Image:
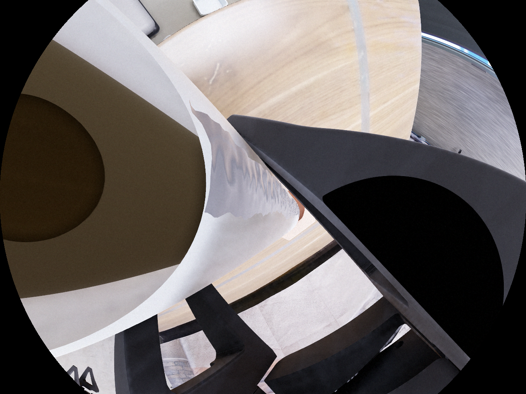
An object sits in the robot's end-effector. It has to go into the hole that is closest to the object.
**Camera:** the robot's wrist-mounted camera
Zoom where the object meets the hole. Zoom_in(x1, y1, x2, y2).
zoom_in(200, 140, 350, 290)
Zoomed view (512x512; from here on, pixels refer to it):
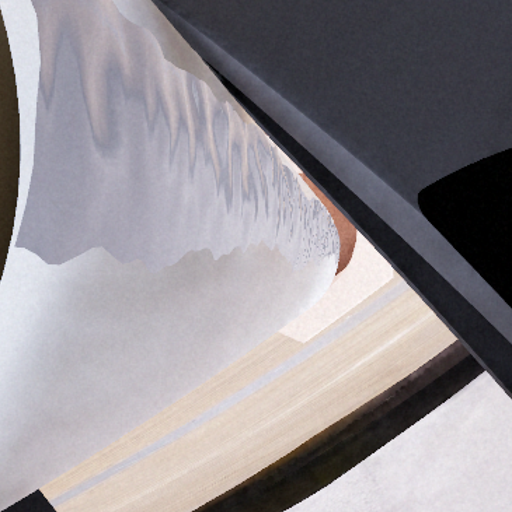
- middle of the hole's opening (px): [289, 234]
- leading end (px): [265, 250]
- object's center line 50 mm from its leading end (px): [230, 246]
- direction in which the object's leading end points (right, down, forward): [0.25, 0.11, 0.96]

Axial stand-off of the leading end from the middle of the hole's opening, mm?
Unclear when looking along the axis: roughly 21 to 44 mm. A look from the side would help.
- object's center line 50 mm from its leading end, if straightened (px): [223, 268]
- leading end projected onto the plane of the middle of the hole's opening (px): [281, 244]

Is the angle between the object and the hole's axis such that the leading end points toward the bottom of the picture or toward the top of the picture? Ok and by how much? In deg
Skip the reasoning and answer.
down, 6°

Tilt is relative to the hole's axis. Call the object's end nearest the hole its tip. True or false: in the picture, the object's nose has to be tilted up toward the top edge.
True

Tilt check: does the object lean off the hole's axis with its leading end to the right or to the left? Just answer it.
left

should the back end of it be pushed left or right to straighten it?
left

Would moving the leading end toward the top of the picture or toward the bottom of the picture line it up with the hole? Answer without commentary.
up

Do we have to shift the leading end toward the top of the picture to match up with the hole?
yes
